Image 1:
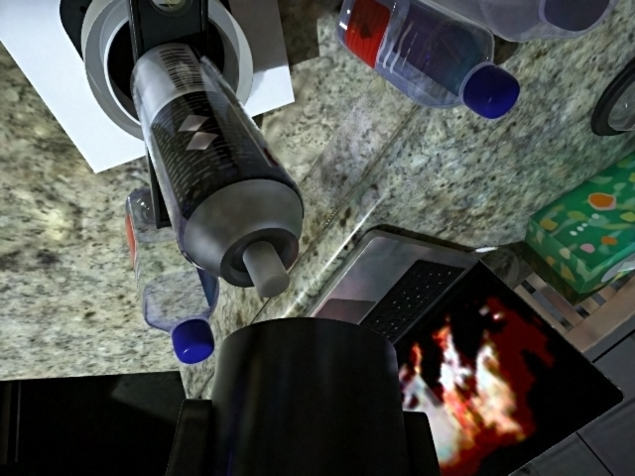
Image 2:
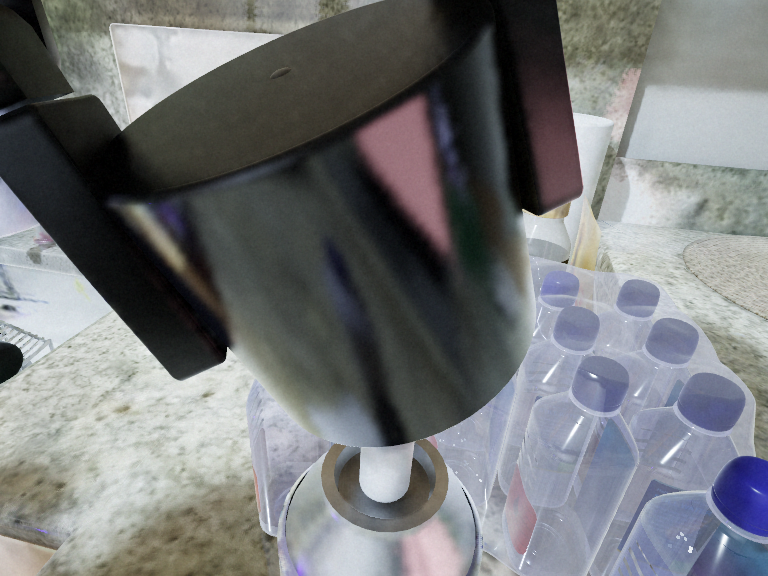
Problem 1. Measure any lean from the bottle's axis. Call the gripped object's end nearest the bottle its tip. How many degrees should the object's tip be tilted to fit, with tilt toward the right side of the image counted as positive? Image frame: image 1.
-26°
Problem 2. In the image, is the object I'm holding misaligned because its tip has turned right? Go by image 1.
Yes
